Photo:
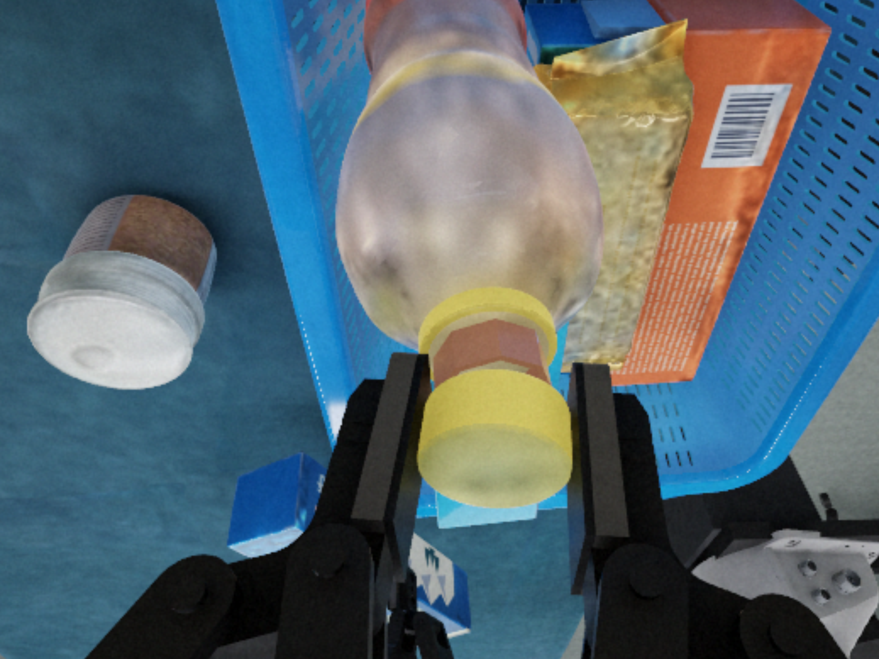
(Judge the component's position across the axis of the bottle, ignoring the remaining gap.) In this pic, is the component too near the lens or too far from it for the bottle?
Too far
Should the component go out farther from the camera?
No
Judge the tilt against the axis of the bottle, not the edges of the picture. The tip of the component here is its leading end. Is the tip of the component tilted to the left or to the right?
The tip is tilted to the right.
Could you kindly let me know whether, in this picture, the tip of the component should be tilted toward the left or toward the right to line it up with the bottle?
The tip should be tilted toward the left.
